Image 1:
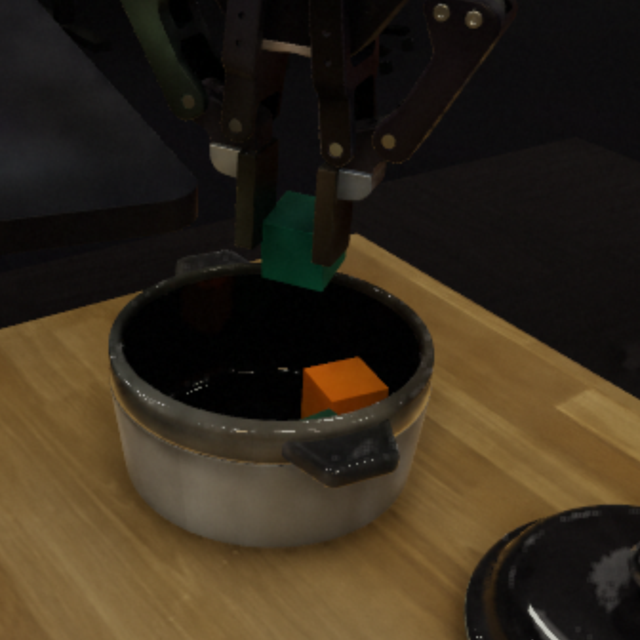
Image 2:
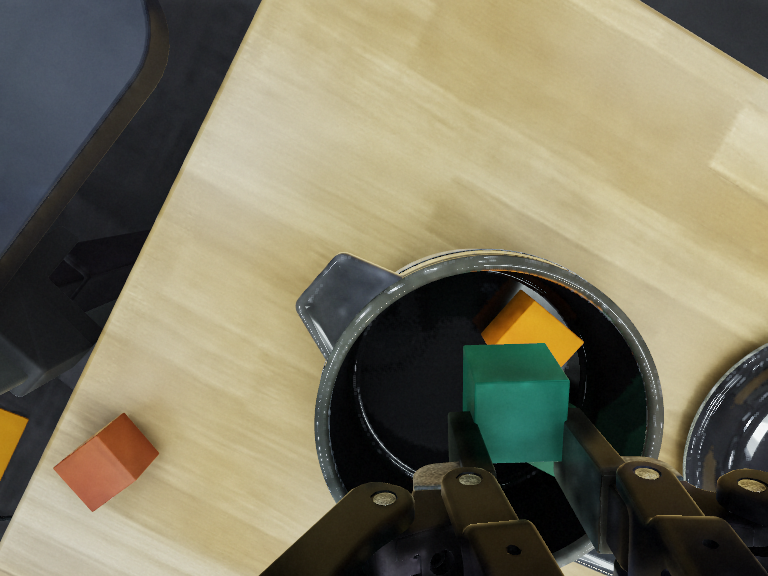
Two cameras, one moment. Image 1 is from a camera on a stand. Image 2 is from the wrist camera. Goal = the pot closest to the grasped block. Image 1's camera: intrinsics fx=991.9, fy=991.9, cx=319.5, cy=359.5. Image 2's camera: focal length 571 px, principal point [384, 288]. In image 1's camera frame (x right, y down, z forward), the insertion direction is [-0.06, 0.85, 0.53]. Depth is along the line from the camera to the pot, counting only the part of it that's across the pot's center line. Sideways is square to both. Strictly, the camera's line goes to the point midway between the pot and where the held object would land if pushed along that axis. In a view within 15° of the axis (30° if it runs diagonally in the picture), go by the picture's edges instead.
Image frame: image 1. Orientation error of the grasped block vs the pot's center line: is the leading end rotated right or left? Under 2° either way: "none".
Right
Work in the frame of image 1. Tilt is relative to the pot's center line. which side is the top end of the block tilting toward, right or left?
left
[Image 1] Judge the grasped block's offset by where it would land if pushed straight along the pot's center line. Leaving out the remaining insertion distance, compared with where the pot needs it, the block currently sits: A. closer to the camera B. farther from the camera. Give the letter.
B
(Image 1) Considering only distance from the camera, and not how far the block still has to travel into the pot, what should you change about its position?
Move it closer to the camera
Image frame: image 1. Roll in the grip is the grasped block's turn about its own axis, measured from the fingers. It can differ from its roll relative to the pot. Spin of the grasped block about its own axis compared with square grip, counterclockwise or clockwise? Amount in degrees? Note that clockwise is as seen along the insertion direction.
0°
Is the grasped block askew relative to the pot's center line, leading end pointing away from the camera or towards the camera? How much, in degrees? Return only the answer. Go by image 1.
Away, 8°
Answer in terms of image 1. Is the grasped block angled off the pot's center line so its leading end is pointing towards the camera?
No
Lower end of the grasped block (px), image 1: [304, 268]
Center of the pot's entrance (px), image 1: [273, 333]
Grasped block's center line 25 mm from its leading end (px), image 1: [304, 213]
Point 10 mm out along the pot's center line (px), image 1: [274, 310]
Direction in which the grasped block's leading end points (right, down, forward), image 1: [-0.01, 0.77, 0.63]
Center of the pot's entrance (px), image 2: [489, 430]
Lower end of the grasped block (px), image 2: [503, 380]
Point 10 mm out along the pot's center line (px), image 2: [494, 443]
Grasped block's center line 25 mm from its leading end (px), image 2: [520, 422]
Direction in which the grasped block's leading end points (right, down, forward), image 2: [0.01, -0.31, 0.95]
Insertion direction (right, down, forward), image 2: [0.02, -0.17, 0.98]
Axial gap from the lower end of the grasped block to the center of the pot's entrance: 17.3 mm
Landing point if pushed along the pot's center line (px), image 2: [493, 363]
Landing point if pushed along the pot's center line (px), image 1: [302, 306]
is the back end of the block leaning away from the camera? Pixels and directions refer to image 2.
yes
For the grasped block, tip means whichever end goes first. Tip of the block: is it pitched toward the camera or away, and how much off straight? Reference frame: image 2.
Toward, 7°
